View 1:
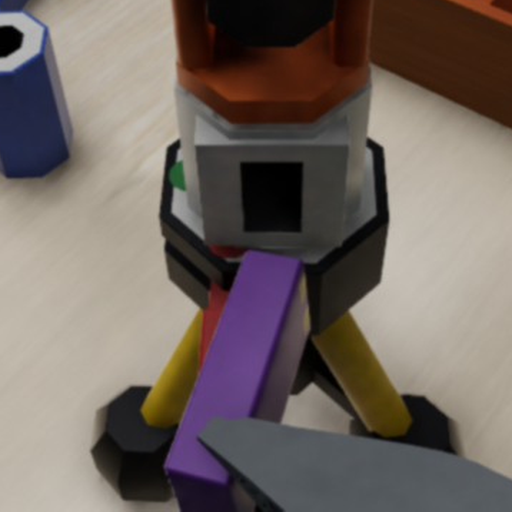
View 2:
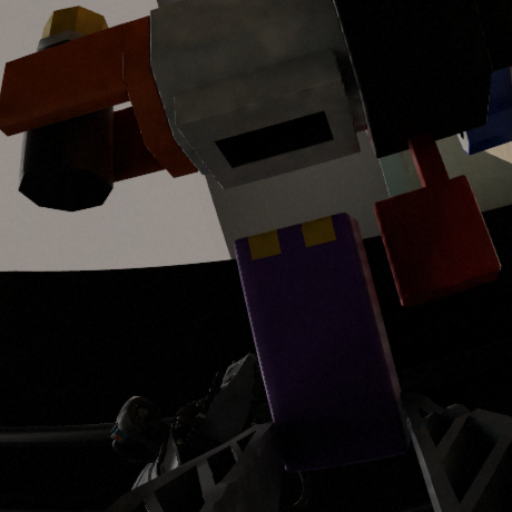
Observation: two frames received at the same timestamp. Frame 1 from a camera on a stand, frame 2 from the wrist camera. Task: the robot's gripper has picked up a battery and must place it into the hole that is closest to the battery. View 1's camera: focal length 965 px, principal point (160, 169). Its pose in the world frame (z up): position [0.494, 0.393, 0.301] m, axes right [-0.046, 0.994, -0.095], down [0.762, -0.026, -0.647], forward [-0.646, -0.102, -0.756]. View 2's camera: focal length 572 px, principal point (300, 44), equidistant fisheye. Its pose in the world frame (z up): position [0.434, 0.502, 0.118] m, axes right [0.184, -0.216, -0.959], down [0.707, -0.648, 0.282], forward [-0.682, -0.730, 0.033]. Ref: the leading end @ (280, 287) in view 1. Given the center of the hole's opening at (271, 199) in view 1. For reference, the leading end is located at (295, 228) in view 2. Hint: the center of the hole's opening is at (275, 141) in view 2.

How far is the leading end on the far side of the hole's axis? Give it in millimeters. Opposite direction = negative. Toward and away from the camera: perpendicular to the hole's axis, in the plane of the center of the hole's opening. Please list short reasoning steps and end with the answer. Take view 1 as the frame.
View 1: leading end at (280, 287), hole at (271, 199)
View 2: leading end at (295, 228), hole at (275, 141)
Let g be the gap along the axis, d the offset away from view 1's camera, and s the offset to the right in view 1
s ≈ 1.9 mm
In view 1 it looks 18.1 mm out along the axis: 0.78 g + 0.62 d = 18.1
In view 2 it looks 0.4 mm across the axis (right is positive): 0.99 d - 0.13 s = 0.4
Solving: g = 22.7 mm, d = 0.7 mm
Final answer: 0.7
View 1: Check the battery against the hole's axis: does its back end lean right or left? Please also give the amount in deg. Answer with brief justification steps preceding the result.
Leading end at (280, 287)
30 mm back along its center line: (236, 414)
If it were straight, that would be at (279, 422)
The difference has a component of 43.1 px left
At about 5.4 px/mm, that's 43.1 / 5.4 = 8.0 mm
Its back end leans asin(8.0 / 30) = 15° that way, so its leading end points right
Final answer: Left, 15°
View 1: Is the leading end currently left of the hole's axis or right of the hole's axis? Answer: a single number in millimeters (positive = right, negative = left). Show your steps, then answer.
Leading end at (280, 287), hole at (271, 199)
Gap along the axis ≈ 22.7 mm
Pushed straight in, it lands at (280, 200)
Its miss has a component of 8.5 px right
Scale that way ≈ 4.57 px/mm
Offset = 8.5 / 4.57 = 1.9 mm
Final answer: 1.9
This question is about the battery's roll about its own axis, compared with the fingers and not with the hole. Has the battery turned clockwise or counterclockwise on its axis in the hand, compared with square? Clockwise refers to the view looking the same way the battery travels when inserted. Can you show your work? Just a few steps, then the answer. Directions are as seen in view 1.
Across its leading end, its midline runs from (252, 281) to (308, 292)
Square in the fingers, that would run from (252, 280) to (308, 294)
So it's rolled about 5° counterclockwise
Final answer: Counterclockwise
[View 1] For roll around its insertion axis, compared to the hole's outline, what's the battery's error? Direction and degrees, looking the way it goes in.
Counterclockwise 5°
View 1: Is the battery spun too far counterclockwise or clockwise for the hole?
Counterclockwise
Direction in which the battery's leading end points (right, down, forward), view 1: [0.35, -0.72, 0.60]
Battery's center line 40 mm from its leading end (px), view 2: (341, 416)
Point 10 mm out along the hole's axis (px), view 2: (283, 179)
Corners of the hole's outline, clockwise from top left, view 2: (213, 141), (324, 110), (334, 140), (231, 168)
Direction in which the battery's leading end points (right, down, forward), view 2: [-0.22, -0.88, 0.43]
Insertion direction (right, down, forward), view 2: [-0.19, -0.73, 0.65]
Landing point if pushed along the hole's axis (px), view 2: (276, 136)
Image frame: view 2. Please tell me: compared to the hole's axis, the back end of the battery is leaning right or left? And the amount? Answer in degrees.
Right, 1°
